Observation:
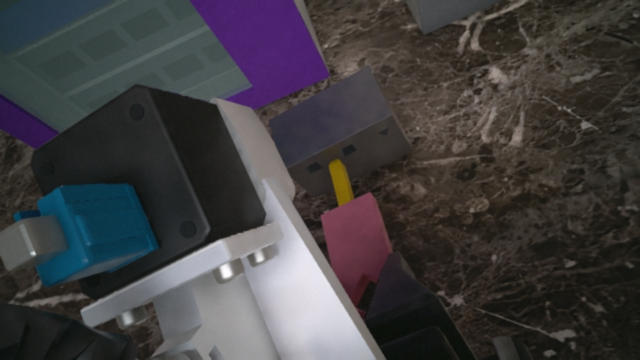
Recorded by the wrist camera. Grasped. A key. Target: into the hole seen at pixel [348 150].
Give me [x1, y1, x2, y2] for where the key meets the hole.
[290, 120, 390, 220]
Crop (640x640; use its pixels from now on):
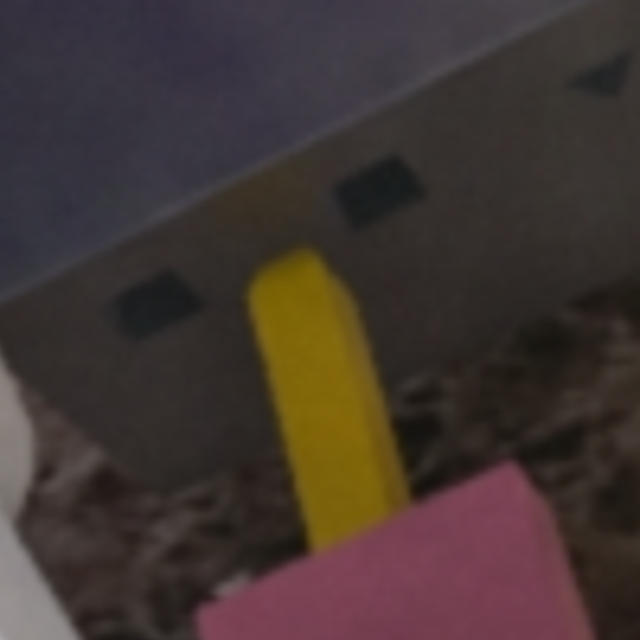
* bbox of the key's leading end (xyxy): [248, 238, 339, 305]

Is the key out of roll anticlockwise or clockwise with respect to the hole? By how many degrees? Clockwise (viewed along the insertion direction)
Hard to tell from this view: somewhere between 25° clockwise and 8° anticlockwise. A closer look or another angle would help.
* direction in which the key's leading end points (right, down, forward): [-0.17, -0.74, 0.65]

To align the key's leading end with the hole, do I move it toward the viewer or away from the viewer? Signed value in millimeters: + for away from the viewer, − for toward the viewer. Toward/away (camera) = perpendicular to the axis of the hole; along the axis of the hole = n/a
-2
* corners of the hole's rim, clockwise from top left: (314, 194), (396, 152), (430, 194), (349, 234)
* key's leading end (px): (294, 272)
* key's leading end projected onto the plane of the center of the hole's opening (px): (282, 237)

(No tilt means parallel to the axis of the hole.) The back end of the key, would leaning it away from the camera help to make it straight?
Yes

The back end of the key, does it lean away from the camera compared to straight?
No
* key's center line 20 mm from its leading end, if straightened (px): (362, 468)

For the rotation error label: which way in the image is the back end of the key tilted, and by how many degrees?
Left, 3°

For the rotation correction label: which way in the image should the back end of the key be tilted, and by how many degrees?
Right, 3°
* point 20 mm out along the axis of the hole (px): (444, 386)
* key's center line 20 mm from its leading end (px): (342, 451)
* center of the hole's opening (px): (372, 194)
